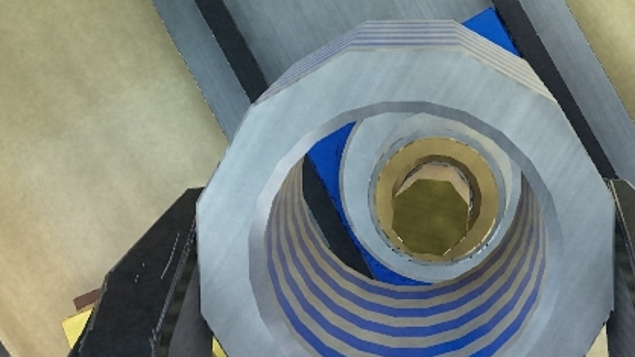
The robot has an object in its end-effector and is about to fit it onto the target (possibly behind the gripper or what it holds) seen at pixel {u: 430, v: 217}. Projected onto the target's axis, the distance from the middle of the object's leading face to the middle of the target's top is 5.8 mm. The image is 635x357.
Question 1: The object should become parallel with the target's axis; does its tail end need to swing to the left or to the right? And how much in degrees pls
2° left

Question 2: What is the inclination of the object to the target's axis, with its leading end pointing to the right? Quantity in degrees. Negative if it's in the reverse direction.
-2

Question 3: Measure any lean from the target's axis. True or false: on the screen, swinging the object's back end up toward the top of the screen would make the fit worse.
False

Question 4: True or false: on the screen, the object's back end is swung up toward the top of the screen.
False

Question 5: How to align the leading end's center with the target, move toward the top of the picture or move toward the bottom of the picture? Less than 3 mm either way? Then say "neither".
down

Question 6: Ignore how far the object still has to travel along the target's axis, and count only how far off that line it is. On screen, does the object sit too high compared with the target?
Yes

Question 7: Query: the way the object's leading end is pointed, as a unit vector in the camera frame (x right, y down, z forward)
[0.00, -0.09, 1.00]

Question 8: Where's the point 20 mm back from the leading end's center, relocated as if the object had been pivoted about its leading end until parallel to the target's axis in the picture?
[404, 188]

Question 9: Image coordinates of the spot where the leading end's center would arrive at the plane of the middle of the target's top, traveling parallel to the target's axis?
[413, 174]
